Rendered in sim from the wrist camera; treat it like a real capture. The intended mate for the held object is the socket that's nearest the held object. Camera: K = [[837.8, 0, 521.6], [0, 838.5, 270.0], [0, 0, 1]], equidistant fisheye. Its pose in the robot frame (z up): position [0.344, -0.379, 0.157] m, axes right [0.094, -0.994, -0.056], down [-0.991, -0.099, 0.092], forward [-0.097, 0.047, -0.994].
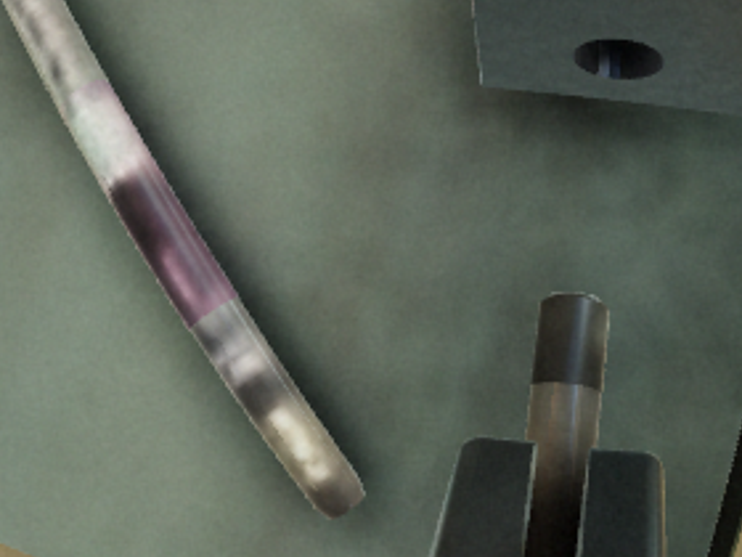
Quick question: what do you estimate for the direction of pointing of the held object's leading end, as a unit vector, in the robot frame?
[0.91, 0.00, -0.41]
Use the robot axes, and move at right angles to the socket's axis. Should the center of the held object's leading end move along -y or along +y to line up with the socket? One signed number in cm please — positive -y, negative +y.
+0.25
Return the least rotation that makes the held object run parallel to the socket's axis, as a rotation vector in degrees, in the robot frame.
[0, -7, 0]
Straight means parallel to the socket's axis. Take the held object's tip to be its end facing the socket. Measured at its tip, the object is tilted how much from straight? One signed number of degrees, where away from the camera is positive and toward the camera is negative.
+7°
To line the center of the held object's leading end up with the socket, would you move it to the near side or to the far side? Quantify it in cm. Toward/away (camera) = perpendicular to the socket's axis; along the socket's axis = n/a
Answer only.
Near side, 0.42 cm
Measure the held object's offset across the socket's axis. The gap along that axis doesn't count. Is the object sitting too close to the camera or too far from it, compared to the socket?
Too far
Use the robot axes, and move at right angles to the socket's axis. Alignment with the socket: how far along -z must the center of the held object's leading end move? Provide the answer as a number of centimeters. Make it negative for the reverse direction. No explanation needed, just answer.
-0.41
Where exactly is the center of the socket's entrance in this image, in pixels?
[618, 60]
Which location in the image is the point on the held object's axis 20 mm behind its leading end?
[556, 479]
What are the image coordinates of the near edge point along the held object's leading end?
[575, 288]
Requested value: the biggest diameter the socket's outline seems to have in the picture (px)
92 px
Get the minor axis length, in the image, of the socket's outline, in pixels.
40 px
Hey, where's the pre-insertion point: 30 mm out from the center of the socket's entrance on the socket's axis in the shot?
[596, 318]
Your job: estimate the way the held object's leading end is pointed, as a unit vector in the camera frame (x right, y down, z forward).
[0.11, -0.94, 0.32]
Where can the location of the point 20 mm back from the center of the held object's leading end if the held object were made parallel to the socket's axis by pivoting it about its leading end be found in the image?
[556, 479]
